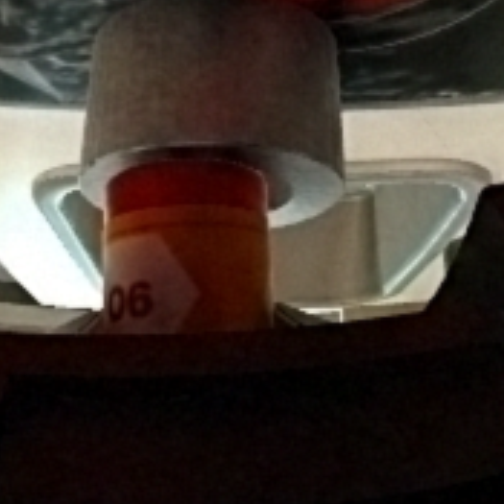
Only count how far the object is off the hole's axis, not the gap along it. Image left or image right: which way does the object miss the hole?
Image left

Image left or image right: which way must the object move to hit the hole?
Image right

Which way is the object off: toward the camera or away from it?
Toward the camera, 12.4 mm.

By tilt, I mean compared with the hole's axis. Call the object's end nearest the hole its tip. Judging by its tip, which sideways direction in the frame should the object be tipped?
Right

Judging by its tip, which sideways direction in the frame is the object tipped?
Left
